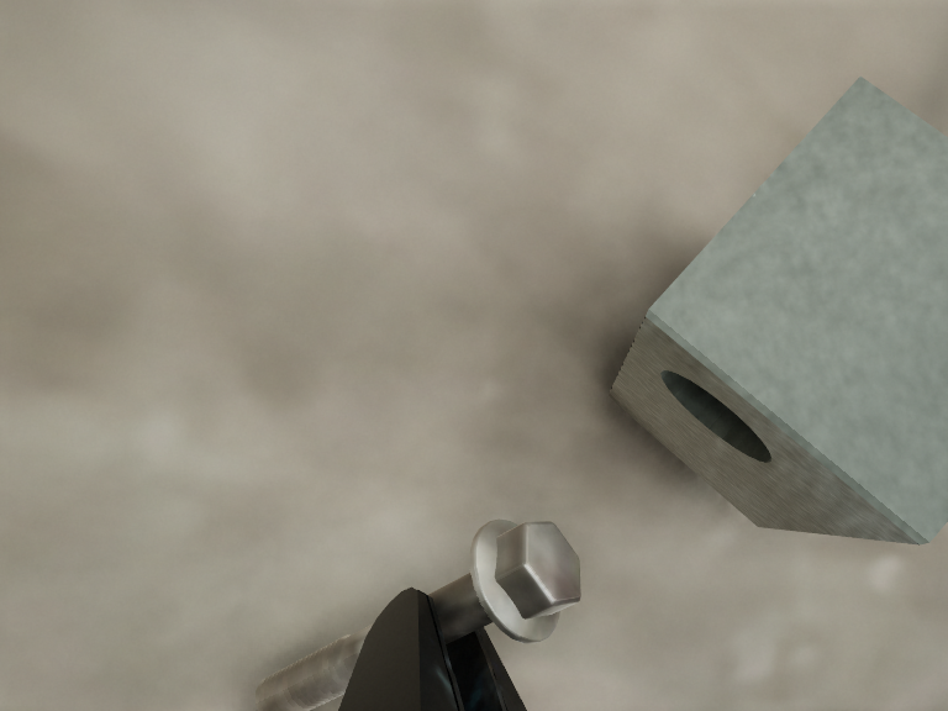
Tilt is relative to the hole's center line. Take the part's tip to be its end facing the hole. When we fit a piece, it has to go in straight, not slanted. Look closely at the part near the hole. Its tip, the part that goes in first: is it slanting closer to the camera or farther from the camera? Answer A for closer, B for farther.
A

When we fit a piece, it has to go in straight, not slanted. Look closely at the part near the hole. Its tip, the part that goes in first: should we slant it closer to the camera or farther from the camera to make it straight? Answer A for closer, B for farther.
B

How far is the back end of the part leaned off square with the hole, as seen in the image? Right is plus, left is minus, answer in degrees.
-18.6°

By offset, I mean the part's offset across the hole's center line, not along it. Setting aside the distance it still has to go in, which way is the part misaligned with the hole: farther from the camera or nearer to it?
Nearer

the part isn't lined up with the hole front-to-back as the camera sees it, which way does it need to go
back, away from the camera

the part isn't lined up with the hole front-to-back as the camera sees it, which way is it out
forward, toward the camera

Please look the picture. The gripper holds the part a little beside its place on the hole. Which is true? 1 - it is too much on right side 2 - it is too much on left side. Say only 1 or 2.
2

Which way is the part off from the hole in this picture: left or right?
left

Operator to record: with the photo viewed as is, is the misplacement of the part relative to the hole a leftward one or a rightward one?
Leftward
